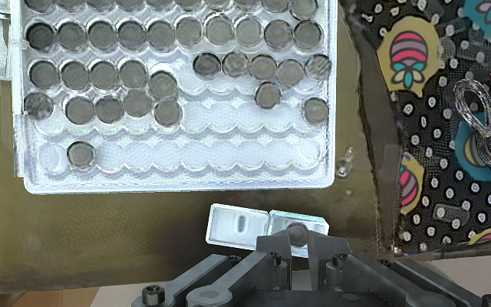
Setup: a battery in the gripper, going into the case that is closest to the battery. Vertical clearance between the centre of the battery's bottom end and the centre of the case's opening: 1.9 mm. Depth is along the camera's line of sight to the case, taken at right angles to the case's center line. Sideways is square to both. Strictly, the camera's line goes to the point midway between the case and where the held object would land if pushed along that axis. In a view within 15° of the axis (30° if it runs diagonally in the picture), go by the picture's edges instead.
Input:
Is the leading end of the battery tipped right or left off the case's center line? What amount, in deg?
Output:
right, 3°
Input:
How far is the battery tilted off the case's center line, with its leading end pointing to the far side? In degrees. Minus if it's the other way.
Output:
8
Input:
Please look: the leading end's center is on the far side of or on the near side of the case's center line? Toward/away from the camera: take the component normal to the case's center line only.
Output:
near side
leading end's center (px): (296, 234)
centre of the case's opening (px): (297, 237)
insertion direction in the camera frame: [-0.05, -0.15, 0.99]
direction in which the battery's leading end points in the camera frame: [0.05, -0.05, 1.00]
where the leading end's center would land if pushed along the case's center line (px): (296, 232)
